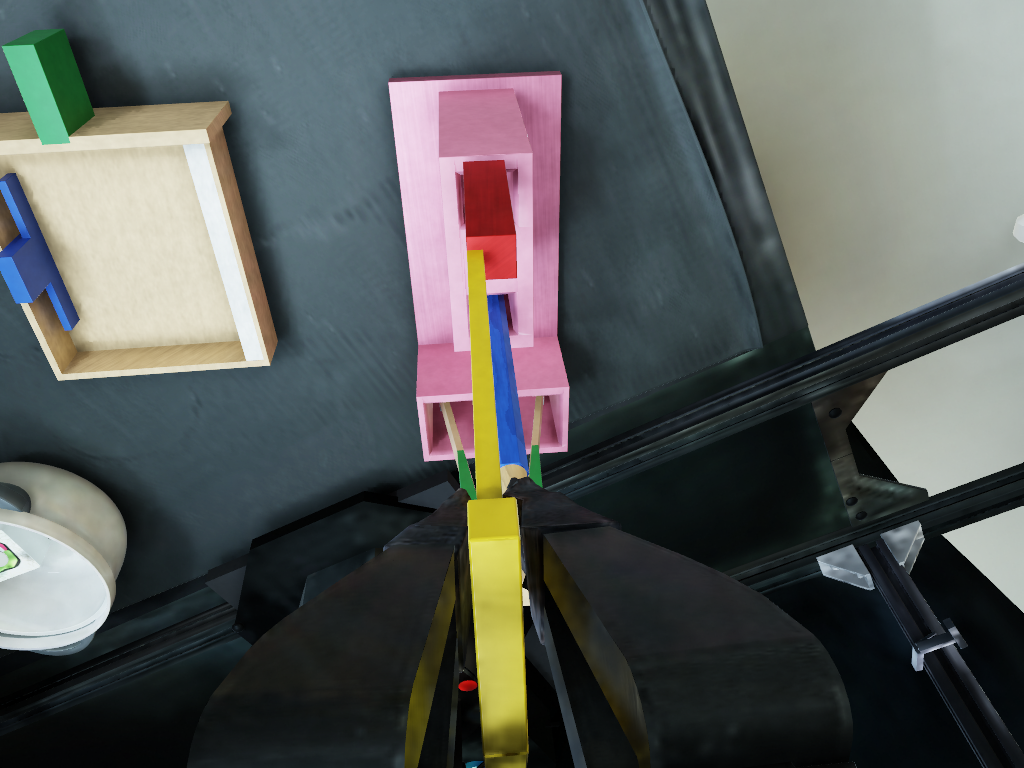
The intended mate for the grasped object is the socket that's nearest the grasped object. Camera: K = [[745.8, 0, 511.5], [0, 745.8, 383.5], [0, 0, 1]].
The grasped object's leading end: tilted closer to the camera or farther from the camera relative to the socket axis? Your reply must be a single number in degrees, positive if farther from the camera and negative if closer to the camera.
-1.2
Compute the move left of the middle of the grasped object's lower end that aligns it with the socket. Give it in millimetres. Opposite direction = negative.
-0.2
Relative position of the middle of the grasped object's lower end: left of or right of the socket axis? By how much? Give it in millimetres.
Left, 0.2 mm
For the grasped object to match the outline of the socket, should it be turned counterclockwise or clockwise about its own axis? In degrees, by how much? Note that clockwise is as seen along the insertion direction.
Counterclockwise, 0.1 degrees
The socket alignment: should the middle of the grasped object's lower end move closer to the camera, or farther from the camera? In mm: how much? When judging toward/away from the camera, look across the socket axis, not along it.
Farther, 8.1 mm
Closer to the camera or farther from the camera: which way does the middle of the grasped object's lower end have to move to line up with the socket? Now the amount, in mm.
Farther, 8.1 mm
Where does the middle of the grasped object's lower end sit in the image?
(484, 180)
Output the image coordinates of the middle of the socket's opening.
(487, 200)
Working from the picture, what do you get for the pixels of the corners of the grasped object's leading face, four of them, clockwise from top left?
(462, 161), (504, 159), (505, 198), (465, 200)
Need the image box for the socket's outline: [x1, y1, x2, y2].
[456, 169, 517, 228]
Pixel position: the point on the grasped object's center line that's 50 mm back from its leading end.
(490, 243)
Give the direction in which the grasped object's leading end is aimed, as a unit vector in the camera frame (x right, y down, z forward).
[-0.07, -0.61, 0.79]
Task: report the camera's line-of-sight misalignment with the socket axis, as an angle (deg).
22.5 degrees
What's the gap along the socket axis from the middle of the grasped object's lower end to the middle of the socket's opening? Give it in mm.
1.0 mm
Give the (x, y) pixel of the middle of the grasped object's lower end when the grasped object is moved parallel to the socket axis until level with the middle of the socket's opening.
(484, 179)
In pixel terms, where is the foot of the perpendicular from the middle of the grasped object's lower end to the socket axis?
(487, 201)
